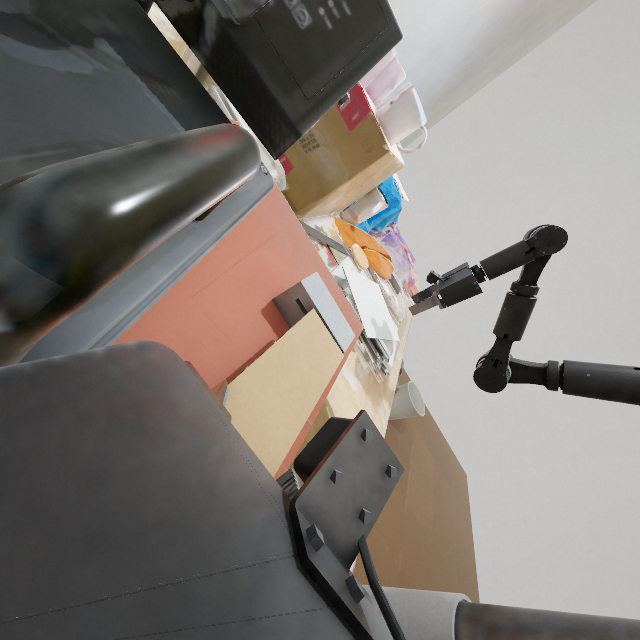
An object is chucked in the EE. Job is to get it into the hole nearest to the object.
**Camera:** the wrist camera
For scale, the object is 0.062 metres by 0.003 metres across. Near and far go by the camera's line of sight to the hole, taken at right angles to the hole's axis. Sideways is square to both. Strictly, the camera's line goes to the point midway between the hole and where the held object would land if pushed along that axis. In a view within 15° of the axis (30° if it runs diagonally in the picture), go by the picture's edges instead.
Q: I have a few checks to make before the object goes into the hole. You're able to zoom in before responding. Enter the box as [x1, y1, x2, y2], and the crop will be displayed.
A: [150, 200, 390, 440]
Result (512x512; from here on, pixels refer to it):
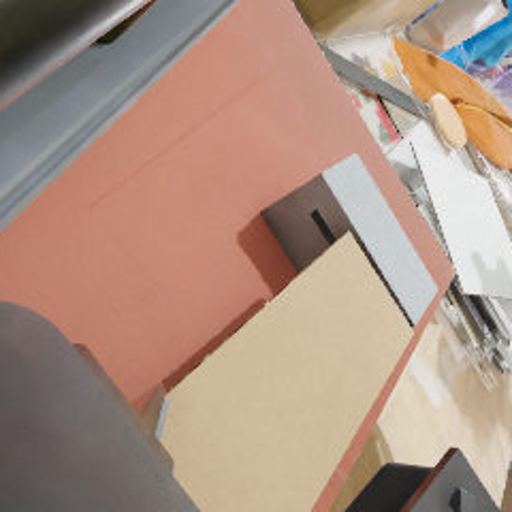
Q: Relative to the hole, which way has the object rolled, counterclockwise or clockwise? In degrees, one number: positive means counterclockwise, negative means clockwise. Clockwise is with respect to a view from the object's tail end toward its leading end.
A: 1
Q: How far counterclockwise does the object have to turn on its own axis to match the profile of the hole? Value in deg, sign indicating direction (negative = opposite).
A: -1
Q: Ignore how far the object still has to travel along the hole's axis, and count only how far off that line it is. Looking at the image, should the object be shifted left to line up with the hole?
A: Yes
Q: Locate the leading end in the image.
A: (380, 283)
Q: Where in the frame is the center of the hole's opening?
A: (345, 263)
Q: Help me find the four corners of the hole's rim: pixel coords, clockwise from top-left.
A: (309, 213), (317, 209), (381, 312), (373, 316)
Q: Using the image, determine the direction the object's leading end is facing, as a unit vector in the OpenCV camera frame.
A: [0.36, -0.37, 0.86]
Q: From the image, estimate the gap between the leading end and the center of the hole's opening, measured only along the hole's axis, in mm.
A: 7.3
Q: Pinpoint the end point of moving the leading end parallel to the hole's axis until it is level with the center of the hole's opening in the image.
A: (385, 277)
